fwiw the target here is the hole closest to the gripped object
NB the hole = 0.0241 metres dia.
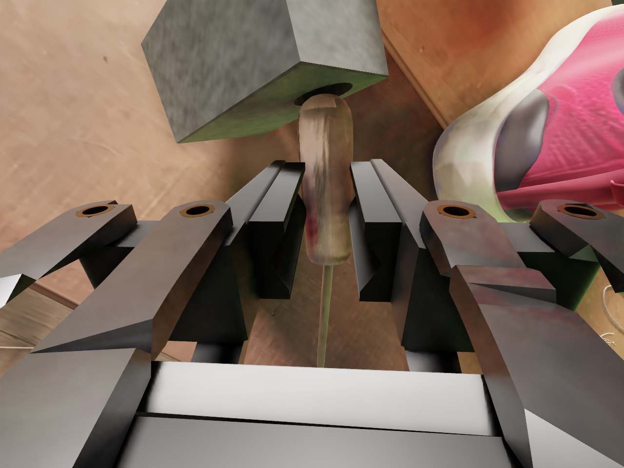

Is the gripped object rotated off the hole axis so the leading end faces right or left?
Right
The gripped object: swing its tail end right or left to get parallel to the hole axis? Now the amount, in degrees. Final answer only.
12° right
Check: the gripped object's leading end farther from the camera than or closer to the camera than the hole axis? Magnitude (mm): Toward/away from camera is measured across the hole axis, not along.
3 mm closer
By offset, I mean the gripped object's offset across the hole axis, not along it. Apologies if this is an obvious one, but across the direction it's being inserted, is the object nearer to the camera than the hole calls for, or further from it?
nearer
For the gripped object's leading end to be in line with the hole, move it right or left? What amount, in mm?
0 mm
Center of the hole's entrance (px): [323, 95]
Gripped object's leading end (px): [324, 95]
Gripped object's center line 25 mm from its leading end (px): [326, 161]
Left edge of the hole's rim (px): [294, 104]
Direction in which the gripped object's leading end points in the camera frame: [-0.04, -0.97, -0.25]
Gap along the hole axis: 1 mm
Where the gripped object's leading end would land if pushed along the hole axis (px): [323, 92]
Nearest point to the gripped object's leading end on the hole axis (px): [323, 97]
